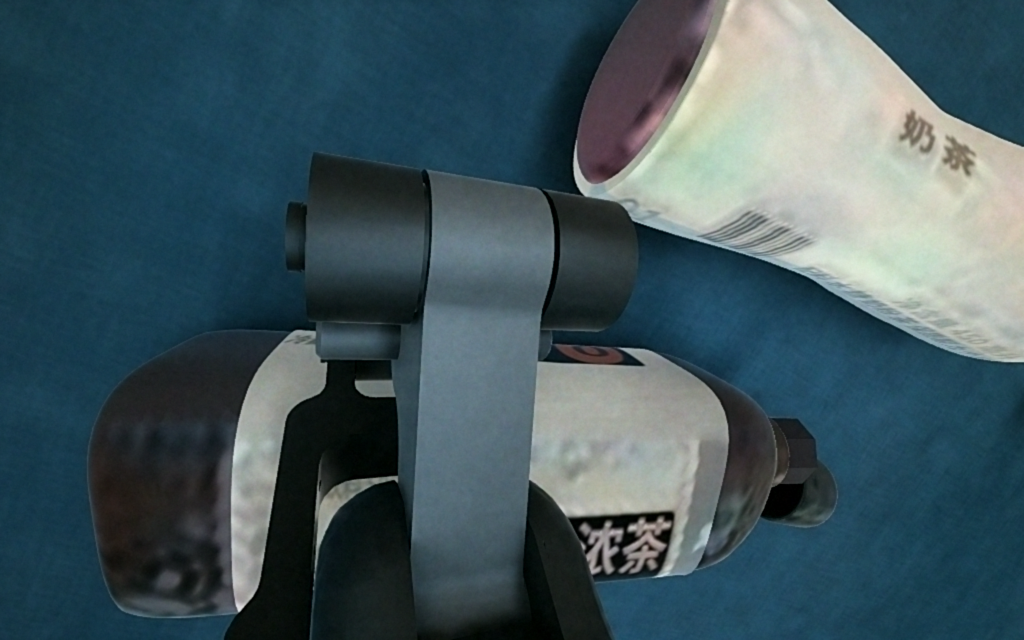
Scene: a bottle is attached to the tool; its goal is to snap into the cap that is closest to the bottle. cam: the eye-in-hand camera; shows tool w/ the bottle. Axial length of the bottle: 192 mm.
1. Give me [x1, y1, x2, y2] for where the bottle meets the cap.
[490, 220, 910, 640]
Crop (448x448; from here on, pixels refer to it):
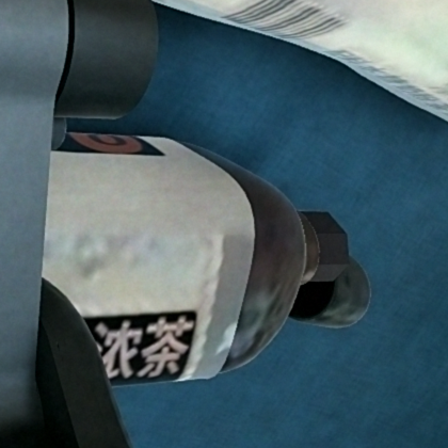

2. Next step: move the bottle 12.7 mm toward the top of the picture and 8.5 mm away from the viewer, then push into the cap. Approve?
No. That move goes the wrong way. Swing the bottle's rear end 14° toward the top of the picture and 6° toward the viewer, pivoting on its leading end. Shift the bottle 12.7 mm toward the bottom of the picture and 8.5 mm away from the viewer. Then push it straight in.

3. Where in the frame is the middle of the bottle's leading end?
[318, 244]

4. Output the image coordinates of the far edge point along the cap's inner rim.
[268, 268]

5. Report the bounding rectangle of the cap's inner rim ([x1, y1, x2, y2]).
[268, 241, 333, 315]

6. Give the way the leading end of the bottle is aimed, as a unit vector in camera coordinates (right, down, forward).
[0.97, 0.06, 0.24]

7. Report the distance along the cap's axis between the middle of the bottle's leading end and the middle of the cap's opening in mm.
4.6 mm

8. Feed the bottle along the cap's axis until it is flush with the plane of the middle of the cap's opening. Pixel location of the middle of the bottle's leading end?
[328, 246]

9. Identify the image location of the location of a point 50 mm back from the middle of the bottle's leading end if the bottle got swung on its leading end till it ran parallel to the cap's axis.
[200, 208]
